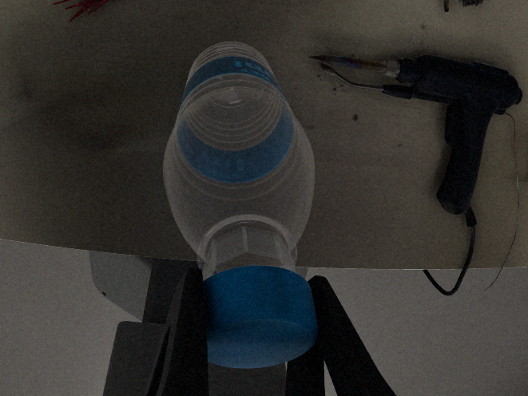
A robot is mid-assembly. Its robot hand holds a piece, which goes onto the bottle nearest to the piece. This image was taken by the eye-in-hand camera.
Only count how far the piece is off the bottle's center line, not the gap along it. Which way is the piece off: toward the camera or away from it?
Toward the camera, 0.8 mm.
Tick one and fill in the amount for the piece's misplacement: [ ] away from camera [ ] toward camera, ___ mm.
Toward camera, 0.8 mm
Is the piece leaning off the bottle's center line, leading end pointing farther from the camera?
No
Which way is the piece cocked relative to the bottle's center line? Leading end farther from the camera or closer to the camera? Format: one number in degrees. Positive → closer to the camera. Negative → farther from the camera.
13.3
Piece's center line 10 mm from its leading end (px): (254, 332)
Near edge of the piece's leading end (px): (247, 264)
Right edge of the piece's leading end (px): (311, 293)
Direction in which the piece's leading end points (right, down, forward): [-0.07, -0.65, 0.75]
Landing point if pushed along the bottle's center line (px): (249, 283)
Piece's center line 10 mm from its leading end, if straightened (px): (254, 327)
